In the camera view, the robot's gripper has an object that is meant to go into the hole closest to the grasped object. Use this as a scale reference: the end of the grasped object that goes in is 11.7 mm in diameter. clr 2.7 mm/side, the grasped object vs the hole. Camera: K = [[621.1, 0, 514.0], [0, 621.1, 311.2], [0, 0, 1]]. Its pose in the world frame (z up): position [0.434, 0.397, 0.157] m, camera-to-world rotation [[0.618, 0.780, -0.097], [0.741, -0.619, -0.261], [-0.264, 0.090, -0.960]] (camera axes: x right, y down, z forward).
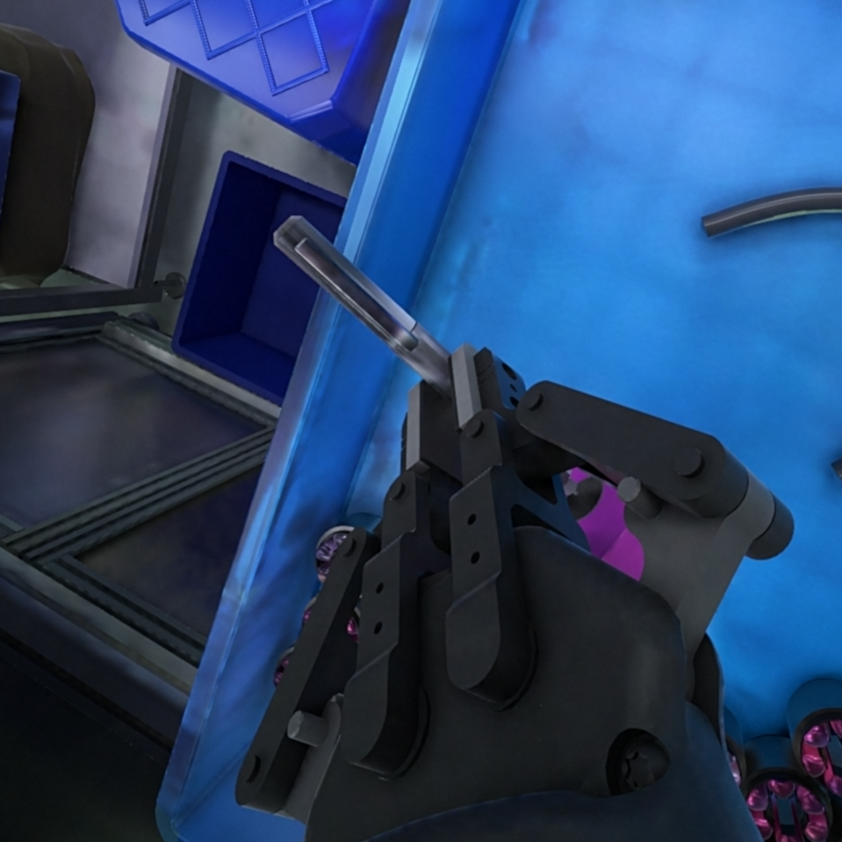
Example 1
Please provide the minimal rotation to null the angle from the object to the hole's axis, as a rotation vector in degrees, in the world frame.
[0, -1, 0]

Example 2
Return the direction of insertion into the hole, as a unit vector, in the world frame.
[0.92, 0.00, -0.39]

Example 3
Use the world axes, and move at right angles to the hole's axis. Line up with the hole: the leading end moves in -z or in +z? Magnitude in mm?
+z, 1.7 mm

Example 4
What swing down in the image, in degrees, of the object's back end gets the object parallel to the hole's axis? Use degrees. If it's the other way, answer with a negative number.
-1

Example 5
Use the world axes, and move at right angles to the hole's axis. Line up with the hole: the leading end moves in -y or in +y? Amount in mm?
+y, 0.8 mm

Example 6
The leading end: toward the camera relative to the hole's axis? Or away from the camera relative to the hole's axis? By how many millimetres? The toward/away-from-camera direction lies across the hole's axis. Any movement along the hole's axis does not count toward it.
away, 2.0 mm

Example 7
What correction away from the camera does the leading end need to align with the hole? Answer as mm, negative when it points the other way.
-2.0

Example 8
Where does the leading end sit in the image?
x=577, y=494

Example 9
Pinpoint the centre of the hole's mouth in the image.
x=582, y=498

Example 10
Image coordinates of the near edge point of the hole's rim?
x=593, y=508

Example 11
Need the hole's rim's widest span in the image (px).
50 px

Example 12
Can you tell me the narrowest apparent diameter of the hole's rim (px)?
28 px

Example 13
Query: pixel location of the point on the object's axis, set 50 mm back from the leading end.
x=476, y=402

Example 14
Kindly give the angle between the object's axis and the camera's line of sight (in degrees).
57 degrees

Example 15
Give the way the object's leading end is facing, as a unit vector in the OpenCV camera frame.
[0.68, 0.67, 0.30]

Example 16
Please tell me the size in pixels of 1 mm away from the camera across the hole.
1.6

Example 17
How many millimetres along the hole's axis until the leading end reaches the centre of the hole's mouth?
1.3 mm

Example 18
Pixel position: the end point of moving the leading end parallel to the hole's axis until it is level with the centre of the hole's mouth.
x=580, y=496
